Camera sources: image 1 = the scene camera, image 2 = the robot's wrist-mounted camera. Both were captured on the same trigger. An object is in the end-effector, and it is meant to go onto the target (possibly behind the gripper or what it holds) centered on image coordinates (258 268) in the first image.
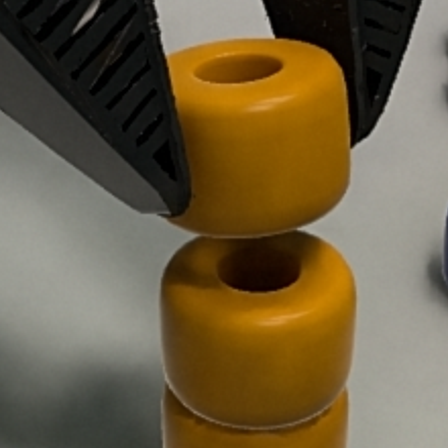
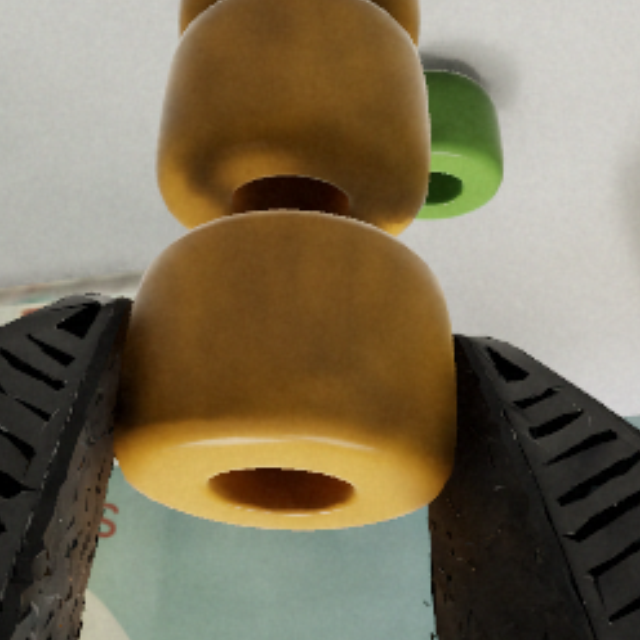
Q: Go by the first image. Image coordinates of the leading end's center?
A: (251, 200)
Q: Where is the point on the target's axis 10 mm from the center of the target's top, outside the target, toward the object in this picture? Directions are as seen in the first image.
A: (259, 206)
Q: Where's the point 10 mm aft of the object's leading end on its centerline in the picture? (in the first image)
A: (244, 132)
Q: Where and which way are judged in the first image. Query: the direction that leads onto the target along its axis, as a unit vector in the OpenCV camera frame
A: [-0.04, 0.82, 0.58]
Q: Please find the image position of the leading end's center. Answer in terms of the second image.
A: (292, 290)
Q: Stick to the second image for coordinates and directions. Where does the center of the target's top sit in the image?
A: (290, 209)
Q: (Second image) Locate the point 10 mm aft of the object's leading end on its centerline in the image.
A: (287, 390)
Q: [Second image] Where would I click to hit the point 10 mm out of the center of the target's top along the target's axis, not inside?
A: (285, 302)
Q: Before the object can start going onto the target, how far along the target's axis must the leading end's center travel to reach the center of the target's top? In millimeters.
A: 9.8 mm
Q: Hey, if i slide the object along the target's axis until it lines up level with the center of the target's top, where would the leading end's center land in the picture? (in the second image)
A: (297, 198)
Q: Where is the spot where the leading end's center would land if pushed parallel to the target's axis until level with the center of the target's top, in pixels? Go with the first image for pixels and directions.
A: (250, 260)
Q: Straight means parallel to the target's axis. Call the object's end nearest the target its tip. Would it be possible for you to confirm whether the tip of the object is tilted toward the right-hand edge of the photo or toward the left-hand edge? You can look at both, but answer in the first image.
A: It is tilted toward the right-hand edge.
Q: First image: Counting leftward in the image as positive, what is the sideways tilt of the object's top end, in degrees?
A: 6°
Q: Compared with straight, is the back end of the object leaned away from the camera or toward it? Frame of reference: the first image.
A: Away from the camera
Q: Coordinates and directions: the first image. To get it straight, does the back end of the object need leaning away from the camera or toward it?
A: Toward the camera
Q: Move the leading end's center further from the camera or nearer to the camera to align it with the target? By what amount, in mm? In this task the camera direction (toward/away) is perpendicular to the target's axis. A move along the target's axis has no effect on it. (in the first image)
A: 2.0 mm nearer
